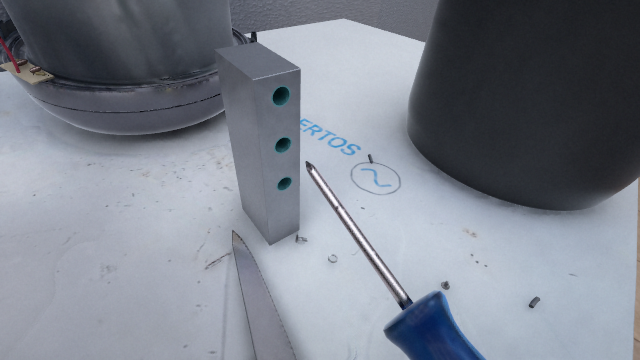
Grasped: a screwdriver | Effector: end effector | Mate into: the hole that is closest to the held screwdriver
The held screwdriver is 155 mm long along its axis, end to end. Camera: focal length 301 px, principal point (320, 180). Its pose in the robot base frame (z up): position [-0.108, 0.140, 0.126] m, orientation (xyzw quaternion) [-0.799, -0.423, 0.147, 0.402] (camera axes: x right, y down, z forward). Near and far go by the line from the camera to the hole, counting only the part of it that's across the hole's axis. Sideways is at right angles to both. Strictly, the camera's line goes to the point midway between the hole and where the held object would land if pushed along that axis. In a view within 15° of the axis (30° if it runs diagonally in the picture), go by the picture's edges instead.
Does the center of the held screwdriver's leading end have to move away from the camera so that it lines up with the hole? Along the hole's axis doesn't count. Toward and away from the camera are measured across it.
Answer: Yes

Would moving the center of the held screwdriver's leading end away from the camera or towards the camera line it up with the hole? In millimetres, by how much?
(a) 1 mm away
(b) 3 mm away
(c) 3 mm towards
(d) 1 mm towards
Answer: a

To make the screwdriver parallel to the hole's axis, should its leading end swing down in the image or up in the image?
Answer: Down

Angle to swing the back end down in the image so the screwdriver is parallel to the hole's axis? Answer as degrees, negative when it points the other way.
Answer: -10.6

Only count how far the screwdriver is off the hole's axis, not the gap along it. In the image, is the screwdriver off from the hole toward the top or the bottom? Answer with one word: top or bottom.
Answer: top

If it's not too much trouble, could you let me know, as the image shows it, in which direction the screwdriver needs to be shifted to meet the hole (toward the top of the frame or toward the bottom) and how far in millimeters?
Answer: Toward the bottom of the frame, 2 mm

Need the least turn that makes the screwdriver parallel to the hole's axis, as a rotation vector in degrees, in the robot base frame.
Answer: [0, -13, 3]

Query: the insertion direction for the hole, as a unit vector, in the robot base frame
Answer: [-1.00, 0.00, 0.00]

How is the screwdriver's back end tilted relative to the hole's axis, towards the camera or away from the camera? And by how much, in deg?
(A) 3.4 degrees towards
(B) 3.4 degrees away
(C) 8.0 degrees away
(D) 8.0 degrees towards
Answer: C

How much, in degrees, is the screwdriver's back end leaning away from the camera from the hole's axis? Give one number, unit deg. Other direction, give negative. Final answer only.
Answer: 8.0

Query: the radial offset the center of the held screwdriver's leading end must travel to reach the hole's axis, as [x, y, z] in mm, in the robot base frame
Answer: [0.0, -0.4, -2.1]

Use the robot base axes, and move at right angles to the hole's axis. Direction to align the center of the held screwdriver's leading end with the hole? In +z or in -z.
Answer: -z

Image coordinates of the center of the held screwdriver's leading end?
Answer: (306, 161)

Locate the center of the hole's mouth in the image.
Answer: (283, 145)

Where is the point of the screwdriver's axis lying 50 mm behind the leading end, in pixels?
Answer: (373, 256)

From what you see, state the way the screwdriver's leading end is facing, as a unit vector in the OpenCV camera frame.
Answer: [-0.52, -0.73, 0.45]

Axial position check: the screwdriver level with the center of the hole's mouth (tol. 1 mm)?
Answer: No

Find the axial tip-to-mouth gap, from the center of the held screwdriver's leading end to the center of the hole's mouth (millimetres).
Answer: 19 mm

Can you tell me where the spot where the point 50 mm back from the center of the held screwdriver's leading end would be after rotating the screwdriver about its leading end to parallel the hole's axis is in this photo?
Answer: (388, 236)

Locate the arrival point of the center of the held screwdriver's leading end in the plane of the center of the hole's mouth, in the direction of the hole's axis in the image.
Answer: (283, 141)
